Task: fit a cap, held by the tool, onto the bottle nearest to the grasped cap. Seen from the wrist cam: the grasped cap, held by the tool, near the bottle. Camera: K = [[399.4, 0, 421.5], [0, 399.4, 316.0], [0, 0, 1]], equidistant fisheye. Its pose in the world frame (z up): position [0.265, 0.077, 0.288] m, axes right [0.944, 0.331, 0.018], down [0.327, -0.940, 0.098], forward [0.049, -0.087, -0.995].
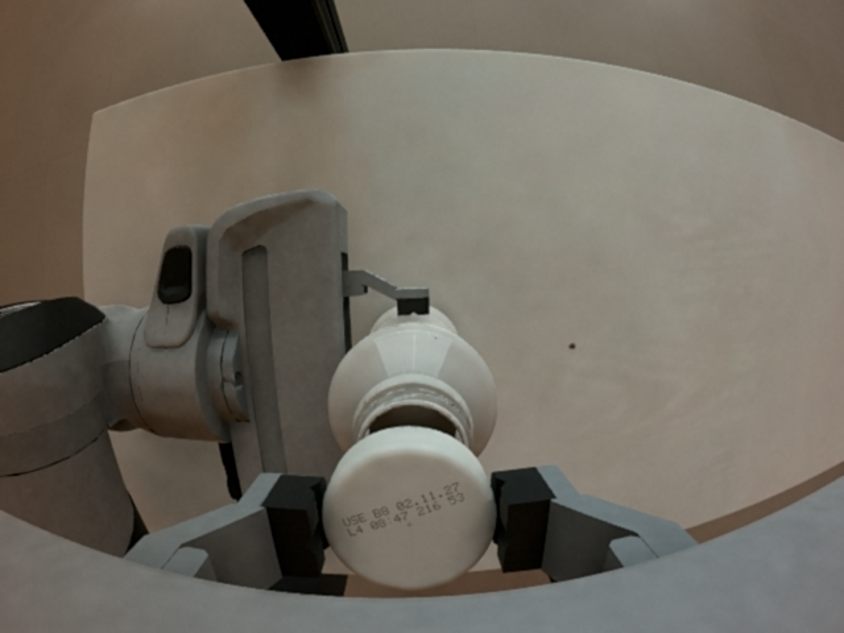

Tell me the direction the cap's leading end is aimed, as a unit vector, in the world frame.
[0.03, -0.10, -0.99]
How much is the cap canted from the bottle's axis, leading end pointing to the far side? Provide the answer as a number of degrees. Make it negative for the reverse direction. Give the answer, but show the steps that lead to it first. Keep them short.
If it were straight, the cap would be seen about 32° from end-on
It's seen about 26° from end-on
Its rear end leans 32 - 26 = 6° to the near side, so its leading end points to the far side
Final answer: 6
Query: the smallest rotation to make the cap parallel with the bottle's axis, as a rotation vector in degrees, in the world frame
[6, 2, 0]
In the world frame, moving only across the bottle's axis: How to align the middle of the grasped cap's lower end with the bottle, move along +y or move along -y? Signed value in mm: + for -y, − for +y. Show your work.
Move right ≈ 0.5 mm, along [0.95, 0.31, 0.00]
Move to the far side ≈ -1.9 mm, along [0.31, -0.95, 0.00]
y: 0.5 × 0.31 + -1.9 × -0.95 = 2.0 mm
Final answer: -2.0
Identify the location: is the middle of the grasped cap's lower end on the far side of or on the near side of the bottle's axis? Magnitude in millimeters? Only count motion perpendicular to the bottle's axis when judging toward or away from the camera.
1.9 mm to the far side
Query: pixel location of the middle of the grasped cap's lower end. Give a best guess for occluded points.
x=409, y=500
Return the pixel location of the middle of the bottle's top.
x=412, y=454
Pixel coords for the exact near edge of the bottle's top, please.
x=413, y=400
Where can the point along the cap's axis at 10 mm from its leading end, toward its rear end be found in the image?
x=409, y=520
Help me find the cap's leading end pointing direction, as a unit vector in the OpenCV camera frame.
[-0.02, 0.00, 1.00]
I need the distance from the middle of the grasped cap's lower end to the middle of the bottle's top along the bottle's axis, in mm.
23.3
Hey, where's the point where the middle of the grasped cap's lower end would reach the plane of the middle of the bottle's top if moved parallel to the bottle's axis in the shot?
x=410, y=459
